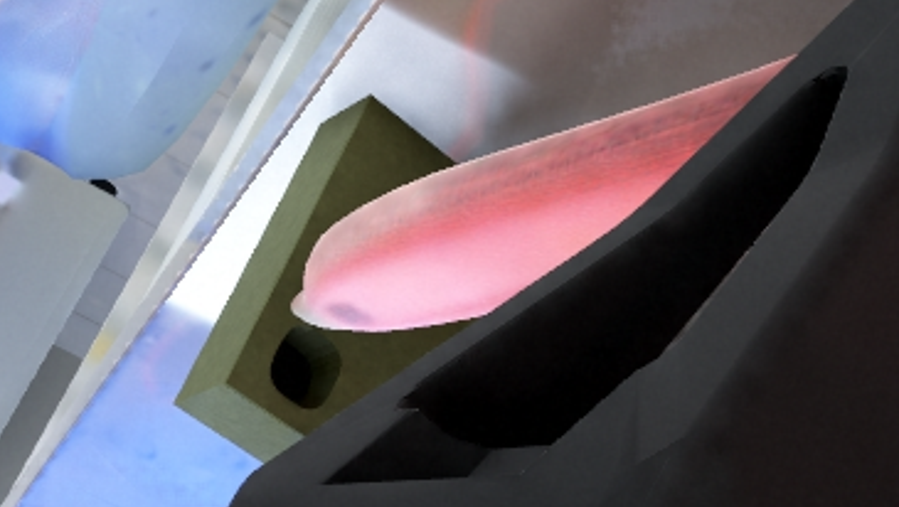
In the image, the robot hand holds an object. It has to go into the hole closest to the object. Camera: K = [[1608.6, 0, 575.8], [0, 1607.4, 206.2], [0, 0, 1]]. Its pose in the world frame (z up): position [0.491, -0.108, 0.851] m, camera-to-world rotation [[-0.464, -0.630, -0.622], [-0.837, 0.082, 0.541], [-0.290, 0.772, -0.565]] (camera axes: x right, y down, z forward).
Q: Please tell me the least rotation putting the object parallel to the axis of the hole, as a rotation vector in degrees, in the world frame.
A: [6, 2, -2]
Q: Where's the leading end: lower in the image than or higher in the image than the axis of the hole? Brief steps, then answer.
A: Leading end at [303, 306], hole at [306, 367]
Gap along the axis ≈ 9.9 mm
Pushed straight in, it lands at [274, 319]
Its miss has a component of 56.6 px toward the top of the picture
Scale that way ≈ 5.52 px/mm
Offset = 56.6 / 5.52 = 10.3 mm
So: higher
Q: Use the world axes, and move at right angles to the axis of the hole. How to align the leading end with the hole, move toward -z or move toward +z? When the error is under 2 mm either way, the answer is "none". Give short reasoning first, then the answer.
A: Move toward the bottom of the picture ≈ 10.3 mm, along [-0.75, -0.25, 0.61]
Move away from the viewer ≈ 2.5 mm, along [-0.58, -0.19, -0.79]
z: 10.3 × 0.61 + 2.5 × -0.79 = 4.3 mm
So: +z
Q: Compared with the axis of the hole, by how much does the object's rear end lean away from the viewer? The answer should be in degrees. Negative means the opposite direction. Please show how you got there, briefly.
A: Leading end at [303, 306]
50 mm back along its center line: [449, 254]
If it were straight, that would be at [474, 230]
The difference has a component of 29.6 px toward the viewer
At about 4.99 px/mm, that's 29.6 / 4.99 = 5.9 mm
Its rear end leans asin(5.9 / 50) = 7° that way, so its leading end points away from the viewer
So: -7
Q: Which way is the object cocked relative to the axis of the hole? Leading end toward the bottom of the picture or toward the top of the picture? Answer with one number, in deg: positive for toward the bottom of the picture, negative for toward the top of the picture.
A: -2
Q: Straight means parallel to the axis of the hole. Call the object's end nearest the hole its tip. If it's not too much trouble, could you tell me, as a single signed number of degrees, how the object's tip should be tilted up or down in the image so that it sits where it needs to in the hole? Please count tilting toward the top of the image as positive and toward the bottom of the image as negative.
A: -2°
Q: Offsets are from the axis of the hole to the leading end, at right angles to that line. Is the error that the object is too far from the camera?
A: No
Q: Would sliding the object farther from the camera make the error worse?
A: No
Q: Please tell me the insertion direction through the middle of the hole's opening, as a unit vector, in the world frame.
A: [-0.32, 0.95, 0.00]
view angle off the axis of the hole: 34°
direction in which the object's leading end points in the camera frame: [-0.58, 0.21, 0.79]
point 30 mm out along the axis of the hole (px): [400, 330]
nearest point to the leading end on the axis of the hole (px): [336, 355]
